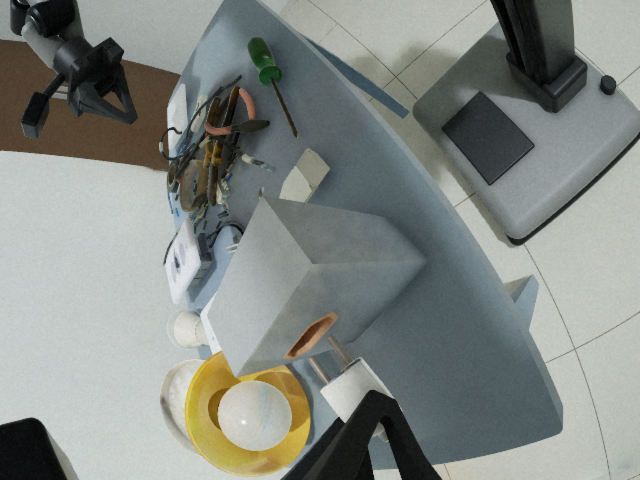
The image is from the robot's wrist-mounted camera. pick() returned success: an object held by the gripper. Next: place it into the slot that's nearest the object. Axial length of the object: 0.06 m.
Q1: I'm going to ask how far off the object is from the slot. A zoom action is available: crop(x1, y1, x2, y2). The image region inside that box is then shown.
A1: crop(210, 230, 440, 460)
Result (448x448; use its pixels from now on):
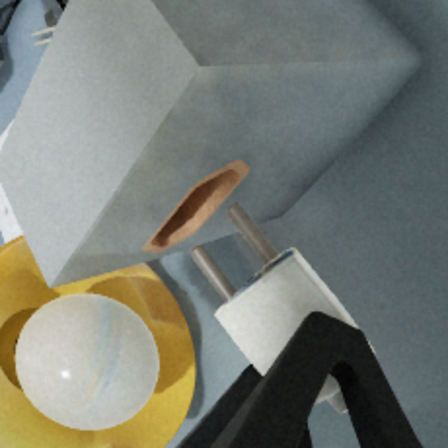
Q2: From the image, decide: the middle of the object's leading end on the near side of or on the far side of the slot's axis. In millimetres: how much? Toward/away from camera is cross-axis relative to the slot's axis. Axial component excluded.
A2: 6 mm to the near side
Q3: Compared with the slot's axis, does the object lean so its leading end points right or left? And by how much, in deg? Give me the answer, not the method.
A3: 2.8 deg left
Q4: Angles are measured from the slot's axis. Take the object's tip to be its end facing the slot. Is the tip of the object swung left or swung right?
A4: It's swung left.
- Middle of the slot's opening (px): (194, 211)
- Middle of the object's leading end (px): (211, 227)
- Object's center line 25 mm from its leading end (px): (268, 301)
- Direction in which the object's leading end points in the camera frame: [-0.57, -0.64, 0.51]
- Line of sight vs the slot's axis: 71.9 deg
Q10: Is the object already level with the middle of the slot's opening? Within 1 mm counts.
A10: No
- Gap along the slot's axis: 9 mm
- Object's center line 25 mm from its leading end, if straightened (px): (264, 303)
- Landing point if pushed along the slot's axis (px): (195, 202)
